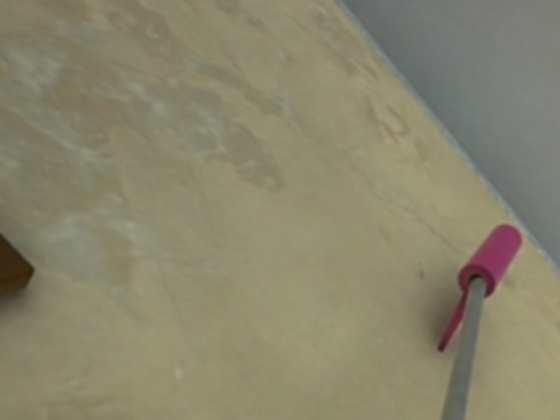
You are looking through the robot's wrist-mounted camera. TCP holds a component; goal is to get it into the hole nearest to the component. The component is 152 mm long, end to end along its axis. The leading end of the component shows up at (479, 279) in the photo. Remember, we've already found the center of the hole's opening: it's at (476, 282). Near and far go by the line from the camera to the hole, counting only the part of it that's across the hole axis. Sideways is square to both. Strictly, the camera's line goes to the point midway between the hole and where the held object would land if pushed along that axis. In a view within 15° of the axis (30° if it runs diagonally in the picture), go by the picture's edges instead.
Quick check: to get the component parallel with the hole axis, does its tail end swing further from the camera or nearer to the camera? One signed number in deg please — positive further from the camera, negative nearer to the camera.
8
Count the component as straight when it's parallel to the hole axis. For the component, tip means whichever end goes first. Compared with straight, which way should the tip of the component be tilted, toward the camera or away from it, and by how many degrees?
Toward the camera, 8°
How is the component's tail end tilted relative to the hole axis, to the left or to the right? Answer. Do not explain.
right
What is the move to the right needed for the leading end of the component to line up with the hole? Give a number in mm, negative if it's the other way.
-0.4
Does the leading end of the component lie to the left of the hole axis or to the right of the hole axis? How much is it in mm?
right, 0.4 mm
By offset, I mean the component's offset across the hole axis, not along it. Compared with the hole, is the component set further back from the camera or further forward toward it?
Further forward
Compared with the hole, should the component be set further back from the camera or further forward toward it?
Further back
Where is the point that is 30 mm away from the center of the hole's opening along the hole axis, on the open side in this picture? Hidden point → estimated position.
(452, 316)
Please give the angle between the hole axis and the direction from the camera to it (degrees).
32°
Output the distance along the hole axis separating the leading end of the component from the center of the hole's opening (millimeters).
2.4 mm
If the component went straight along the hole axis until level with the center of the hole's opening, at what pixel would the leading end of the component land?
(481, 276)
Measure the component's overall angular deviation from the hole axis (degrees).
13°
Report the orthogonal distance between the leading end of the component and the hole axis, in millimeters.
3.7 mm
